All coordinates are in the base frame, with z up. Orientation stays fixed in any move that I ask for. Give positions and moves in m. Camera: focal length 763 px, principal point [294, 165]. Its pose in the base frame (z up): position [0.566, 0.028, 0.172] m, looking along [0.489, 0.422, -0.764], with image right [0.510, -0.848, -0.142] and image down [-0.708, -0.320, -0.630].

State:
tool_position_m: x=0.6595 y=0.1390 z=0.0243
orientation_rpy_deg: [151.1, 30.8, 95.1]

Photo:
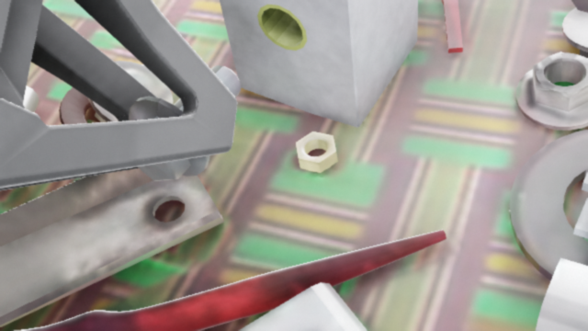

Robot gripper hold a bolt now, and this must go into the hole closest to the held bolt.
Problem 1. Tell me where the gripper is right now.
x=0.6595 y=0.1390 z=0.0243
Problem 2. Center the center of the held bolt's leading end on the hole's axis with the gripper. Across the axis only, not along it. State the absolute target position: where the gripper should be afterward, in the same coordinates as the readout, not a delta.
x=0.6595 y=0.1334 z=0.0275
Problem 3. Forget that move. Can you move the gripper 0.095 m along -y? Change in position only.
x=0.0000 y=-0.0950 z=0.0000
